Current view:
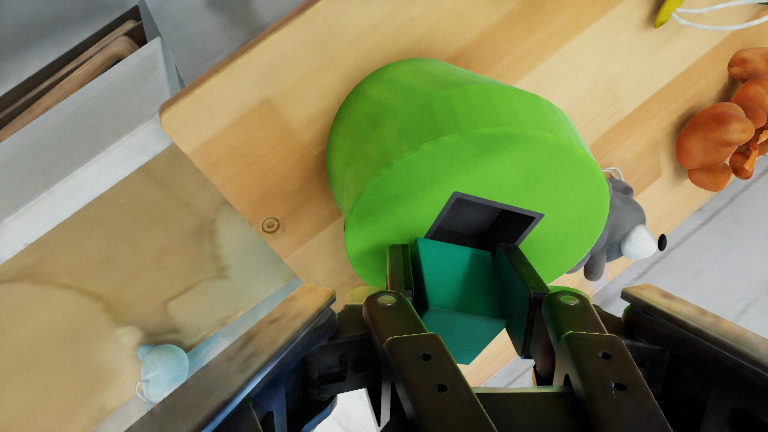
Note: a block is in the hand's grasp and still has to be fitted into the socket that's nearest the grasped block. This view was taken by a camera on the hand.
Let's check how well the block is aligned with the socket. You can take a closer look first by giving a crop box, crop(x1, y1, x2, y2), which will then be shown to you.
crop(300, 60, 630, 390)
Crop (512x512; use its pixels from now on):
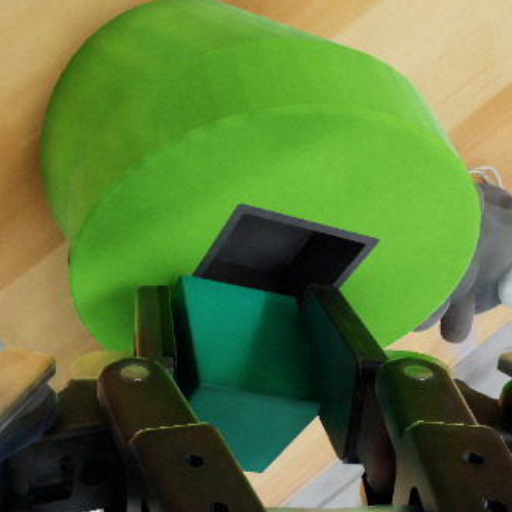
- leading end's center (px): (211, 324)
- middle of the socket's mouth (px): (272, 275)
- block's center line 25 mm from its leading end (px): (230, 416)
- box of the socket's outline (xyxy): [182, 212, 367, 327]
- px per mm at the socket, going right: 4.5
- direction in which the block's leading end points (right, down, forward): [-0.08, -0.70, 0.70]
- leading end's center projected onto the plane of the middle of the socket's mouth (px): (210, 319)
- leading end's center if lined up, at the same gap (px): (273, 280)

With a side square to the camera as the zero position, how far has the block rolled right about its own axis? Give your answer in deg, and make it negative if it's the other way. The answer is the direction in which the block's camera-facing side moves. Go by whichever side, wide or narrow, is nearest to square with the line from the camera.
32

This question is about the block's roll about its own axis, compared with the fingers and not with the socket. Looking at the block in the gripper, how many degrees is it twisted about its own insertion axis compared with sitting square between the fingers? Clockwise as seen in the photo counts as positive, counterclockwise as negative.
18°

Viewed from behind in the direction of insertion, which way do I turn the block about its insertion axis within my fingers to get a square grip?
Anticlockwise

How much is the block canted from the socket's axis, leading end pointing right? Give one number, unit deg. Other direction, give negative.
-1

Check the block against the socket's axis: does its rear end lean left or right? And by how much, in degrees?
right, 1°

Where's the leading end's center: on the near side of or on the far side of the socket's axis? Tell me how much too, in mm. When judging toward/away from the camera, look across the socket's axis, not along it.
far side, 11.2 mm

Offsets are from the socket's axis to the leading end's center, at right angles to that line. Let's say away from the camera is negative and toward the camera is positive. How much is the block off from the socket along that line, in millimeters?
-11.2 mm
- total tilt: 1°
